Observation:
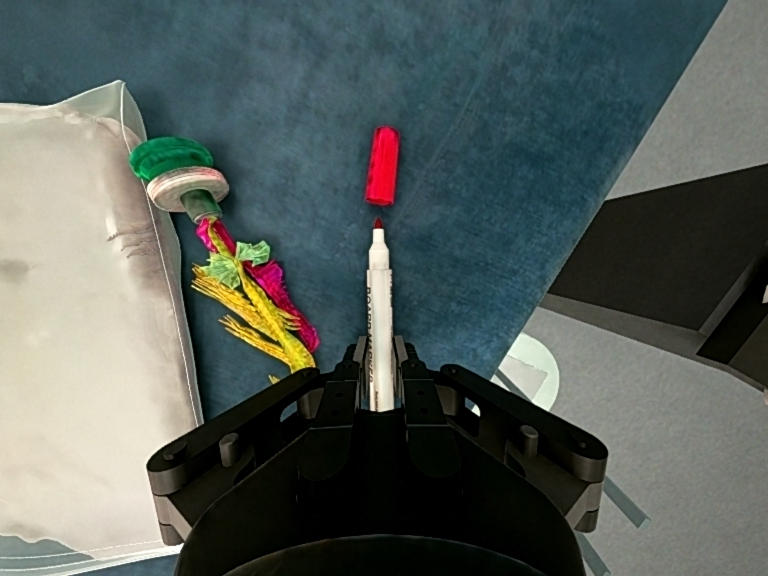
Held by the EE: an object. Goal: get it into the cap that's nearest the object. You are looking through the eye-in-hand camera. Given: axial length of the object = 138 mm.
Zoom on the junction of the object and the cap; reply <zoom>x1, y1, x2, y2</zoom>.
<zoom>330, 190, 430, 290</zoom>
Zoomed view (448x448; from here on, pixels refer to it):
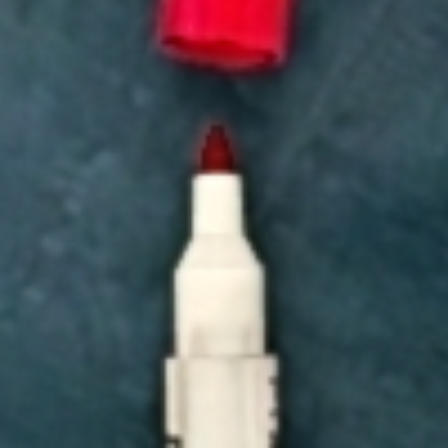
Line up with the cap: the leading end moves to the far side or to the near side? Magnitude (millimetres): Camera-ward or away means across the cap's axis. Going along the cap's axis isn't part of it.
Can't tell exactly from this view: probably between 6.0 mm to the near side and 6.0 mm to the far side. A closer look or another angle would help.
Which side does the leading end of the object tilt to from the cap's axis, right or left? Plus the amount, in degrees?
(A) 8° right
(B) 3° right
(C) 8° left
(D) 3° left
C
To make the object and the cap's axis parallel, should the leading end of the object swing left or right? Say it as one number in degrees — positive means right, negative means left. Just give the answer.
8
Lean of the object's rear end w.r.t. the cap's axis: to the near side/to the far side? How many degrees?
near side, 4°
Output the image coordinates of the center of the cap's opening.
[220, 53]
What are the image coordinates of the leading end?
[216, 125]
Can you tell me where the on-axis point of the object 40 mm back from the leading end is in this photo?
[221, 413]
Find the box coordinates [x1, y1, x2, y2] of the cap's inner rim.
[174, 41, 267, 64]
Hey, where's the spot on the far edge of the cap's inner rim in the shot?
[219, 62]
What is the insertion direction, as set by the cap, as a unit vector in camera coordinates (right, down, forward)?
[0.12, -0.98, -0.15]
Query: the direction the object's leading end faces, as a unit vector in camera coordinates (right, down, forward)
[-0.02, -1.00, -0.09]
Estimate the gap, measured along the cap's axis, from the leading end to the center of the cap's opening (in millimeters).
9.3 mm
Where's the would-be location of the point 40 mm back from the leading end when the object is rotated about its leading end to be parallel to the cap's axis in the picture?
[182, 409]
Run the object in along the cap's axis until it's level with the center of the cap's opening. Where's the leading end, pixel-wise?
[224, 56]
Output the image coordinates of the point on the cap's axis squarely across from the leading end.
[212, 123]
